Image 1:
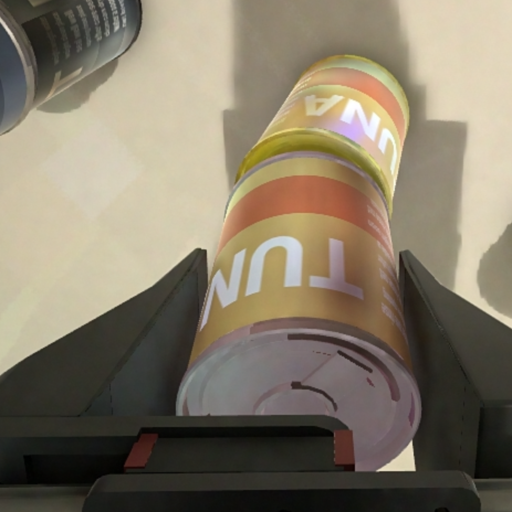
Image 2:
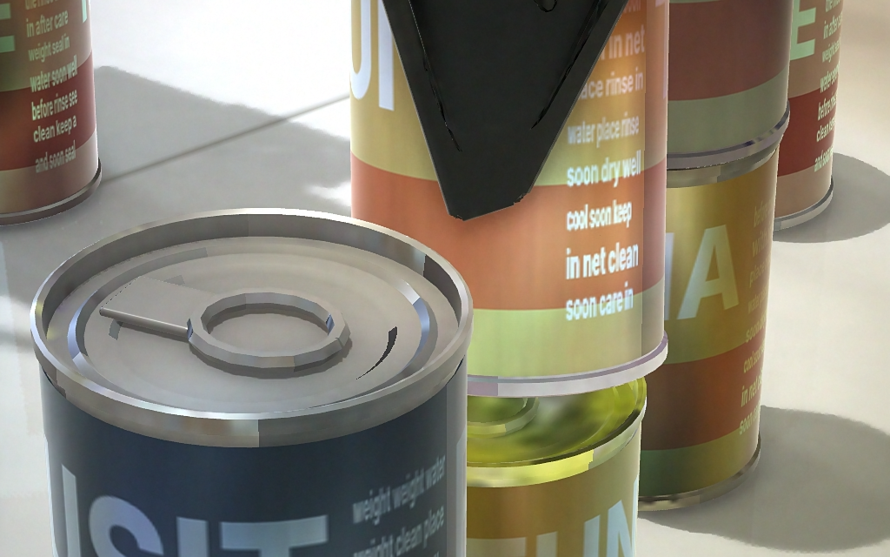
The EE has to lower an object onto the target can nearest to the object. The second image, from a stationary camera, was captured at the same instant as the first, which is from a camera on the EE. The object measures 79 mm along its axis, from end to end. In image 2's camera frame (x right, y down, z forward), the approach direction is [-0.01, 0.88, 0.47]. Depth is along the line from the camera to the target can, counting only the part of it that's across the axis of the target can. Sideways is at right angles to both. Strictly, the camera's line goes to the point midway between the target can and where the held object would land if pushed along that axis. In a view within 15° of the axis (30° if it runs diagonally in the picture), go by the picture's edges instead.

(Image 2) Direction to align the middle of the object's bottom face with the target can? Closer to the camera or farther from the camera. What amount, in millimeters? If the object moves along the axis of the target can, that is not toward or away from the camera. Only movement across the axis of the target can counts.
closer, 0.5 mm

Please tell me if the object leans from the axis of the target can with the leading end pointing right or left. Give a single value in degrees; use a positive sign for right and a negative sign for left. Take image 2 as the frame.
0

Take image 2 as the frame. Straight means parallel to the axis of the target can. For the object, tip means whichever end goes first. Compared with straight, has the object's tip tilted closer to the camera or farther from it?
Closer to the camera.

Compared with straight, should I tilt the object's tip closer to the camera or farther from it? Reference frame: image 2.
Farther from the camera.
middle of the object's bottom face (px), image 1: [307, 223]
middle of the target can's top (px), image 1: [311, 205]
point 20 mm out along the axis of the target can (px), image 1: [297, 238]
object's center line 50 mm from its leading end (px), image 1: [303, 330]
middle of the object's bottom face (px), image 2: [507, 349]
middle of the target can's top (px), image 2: [488, 383]
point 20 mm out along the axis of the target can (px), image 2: [490, 278]
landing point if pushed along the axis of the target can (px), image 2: [507, 382]
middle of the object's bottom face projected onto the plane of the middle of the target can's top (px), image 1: [311, 213]
